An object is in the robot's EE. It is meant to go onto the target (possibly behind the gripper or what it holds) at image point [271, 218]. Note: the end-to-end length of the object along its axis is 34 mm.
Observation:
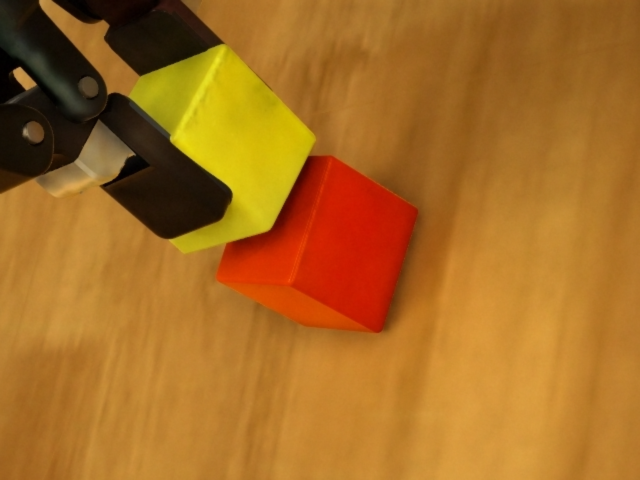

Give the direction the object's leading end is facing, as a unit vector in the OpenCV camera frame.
[0.60, 0.59, 0.54]

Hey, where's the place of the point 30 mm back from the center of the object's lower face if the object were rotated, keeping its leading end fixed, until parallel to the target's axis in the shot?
(156, 143)

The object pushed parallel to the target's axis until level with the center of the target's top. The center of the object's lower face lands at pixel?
(269, 207)

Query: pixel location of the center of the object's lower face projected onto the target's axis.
(252, 207)

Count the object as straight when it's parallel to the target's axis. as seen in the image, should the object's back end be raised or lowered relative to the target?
it should be lowered.

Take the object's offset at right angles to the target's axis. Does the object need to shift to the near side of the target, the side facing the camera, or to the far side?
near

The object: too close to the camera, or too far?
Too far

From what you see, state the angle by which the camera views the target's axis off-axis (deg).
52 degrees

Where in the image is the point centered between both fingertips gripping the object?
(222, 169)

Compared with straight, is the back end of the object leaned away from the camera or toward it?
Away from the camera

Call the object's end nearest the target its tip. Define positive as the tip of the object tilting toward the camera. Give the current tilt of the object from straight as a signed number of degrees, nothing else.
6

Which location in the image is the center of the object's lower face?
(250, 196)

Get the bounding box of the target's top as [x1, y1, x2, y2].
[211, 154, 332, 286]

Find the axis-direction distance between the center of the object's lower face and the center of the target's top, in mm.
6.3 mm
